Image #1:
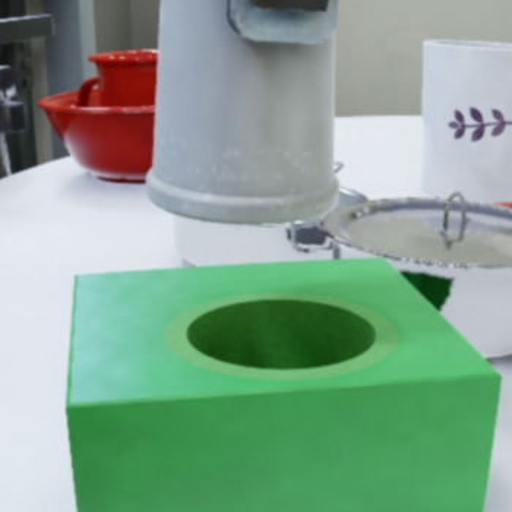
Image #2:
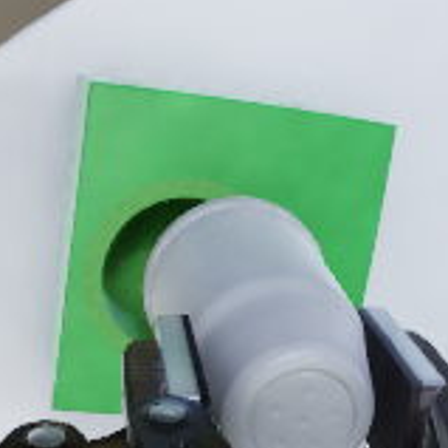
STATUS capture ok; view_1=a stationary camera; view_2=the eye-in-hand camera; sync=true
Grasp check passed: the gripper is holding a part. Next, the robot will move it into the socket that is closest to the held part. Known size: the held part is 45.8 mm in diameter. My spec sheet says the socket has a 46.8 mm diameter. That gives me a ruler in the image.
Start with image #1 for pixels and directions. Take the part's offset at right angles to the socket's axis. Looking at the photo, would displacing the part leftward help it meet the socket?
No
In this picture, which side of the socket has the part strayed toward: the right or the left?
It has strayed toward the left.
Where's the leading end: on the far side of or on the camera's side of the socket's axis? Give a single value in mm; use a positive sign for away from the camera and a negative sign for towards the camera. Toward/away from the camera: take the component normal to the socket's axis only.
3.8
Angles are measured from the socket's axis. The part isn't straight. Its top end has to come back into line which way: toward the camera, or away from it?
away
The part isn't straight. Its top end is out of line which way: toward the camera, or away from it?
toward
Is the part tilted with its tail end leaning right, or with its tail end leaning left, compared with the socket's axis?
Right
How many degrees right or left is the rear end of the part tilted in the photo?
3° right.
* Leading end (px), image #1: (242, 195)
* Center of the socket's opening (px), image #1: (281, 331)
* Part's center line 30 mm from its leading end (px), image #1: (245, 72)
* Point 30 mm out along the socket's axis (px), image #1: (281, 212)
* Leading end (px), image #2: (234, 285)
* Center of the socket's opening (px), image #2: (182, 277)
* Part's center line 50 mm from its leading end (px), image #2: (276, 369)
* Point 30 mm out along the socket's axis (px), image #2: (205, 311)
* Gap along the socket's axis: 33.3 mm
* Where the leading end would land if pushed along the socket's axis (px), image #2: (204, 251)
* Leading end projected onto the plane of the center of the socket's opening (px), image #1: (244, 325)
